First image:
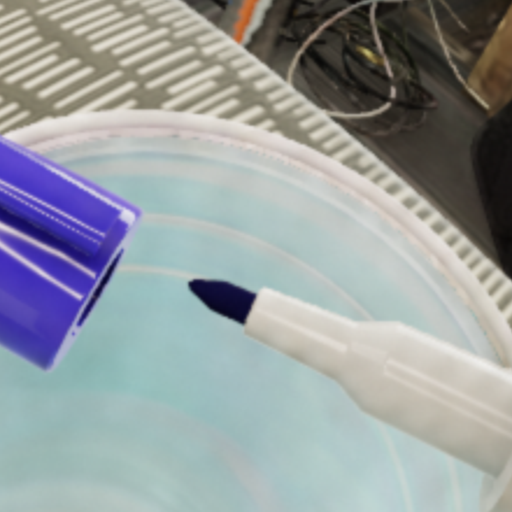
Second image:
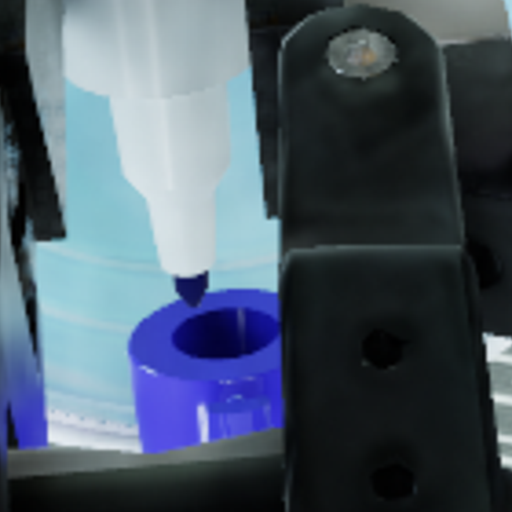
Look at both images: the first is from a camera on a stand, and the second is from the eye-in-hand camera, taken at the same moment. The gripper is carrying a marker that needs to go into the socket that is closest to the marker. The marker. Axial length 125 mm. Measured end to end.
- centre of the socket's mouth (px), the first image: [97, 289]
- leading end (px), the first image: [187, 282]
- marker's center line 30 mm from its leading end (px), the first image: [443, 395]
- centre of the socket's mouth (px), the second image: [225, 334]
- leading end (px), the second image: [194, 307]
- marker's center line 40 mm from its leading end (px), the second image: [160, 34]
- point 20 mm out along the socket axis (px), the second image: [211, 192]
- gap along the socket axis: 8.3 mm
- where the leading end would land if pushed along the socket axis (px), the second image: [200, 365]
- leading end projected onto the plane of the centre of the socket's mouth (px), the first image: [120, 245]

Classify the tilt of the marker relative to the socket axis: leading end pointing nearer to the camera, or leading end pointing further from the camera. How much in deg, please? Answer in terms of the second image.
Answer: further, 10 deg

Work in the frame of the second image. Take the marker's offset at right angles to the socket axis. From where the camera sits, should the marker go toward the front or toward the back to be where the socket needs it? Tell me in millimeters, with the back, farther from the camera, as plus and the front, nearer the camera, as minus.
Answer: +4.9 mm

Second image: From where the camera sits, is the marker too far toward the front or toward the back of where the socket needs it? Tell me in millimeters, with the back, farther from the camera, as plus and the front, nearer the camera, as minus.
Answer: -4.9 mm

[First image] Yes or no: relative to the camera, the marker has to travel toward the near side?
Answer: No

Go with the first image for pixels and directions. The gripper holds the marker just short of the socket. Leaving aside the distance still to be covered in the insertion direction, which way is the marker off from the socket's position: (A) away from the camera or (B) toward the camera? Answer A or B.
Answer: B
